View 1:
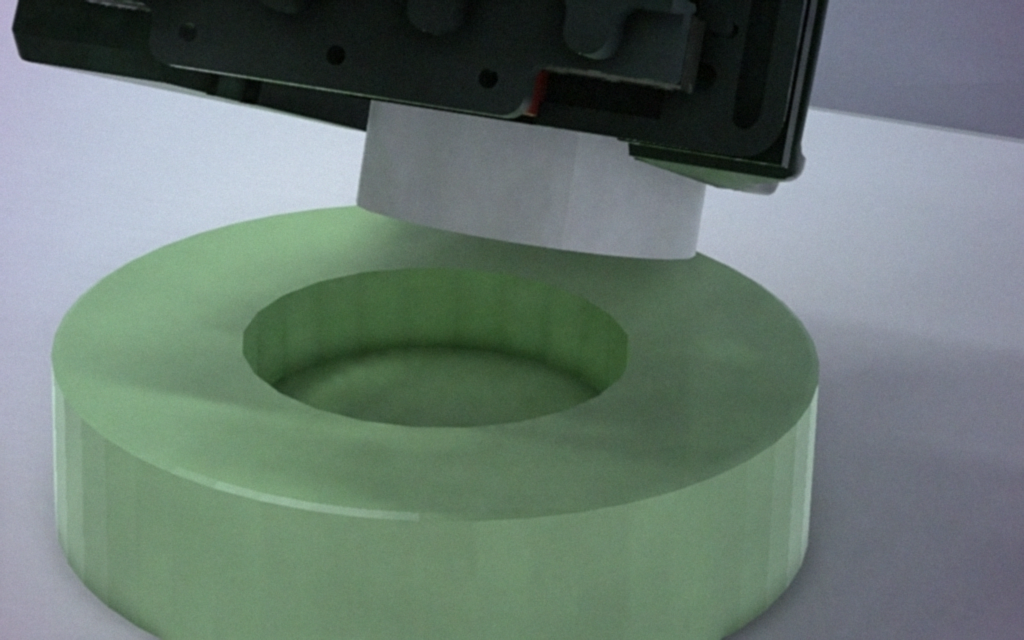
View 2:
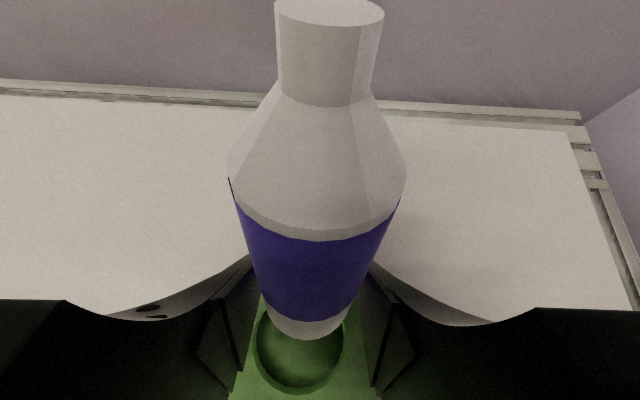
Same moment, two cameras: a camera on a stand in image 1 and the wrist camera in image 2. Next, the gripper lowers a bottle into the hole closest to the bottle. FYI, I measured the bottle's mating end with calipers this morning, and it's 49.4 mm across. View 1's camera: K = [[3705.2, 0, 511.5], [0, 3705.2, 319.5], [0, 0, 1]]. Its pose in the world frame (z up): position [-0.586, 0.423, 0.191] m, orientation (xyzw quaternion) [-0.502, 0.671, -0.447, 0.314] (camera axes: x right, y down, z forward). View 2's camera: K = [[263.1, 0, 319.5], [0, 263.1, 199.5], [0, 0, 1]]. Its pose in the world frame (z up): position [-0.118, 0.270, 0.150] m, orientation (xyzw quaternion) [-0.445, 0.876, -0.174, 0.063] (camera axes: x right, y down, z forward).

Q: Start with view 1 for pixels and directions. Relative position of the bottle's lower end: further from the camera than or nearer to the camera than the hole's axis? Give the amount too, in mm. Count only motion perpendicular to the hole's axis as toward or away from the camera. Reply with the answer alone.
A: 22.1 mm further
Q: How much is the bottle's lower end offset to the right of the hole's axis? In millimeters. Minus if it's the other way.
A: 12.2
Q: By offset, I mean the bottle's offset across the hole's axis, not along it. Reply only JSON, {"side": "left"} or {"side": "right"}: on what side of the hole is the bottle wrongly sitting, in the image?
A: {"side": "right"}
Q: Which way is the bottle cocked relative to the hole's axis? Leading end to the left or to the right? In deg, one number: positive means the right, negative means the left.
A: -7
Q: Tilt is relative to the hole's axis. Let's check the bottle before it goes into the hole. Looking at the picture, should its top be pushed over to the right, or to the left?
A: Left
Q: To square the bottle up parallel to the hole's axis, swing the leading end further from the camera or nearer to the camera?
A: further
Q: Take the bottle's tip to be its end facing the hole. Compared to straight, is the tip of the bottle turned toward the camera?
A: Yes
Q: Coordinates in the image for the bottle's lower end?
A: (525, 228)
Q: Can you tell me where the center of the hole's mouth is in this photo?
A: (436, 344)
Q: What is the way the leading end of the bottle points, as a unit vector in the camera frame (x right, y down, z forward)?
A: [-0.15, 0.98, 0.11]
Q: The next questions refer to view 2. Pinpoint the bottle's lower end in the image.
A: (307, 293)
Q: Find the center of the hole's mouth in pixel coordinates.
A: (299, 338)
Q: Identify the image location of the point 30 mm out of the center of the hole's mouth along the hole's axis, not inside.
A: (297, 347)
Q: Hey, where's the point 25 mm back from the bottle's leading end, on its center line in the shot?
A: (309, 275)
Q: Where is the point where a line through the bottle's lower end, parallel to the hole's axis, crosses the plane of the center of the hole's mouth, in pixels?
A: (307, 293)
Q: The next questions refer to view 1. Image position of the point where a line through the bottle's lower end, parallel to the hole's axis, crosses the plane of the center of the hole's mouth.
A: (523, 284)
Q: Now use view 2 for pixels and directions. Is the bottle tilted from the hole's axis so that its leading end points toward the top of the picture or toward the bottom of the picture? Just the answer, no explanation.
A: down
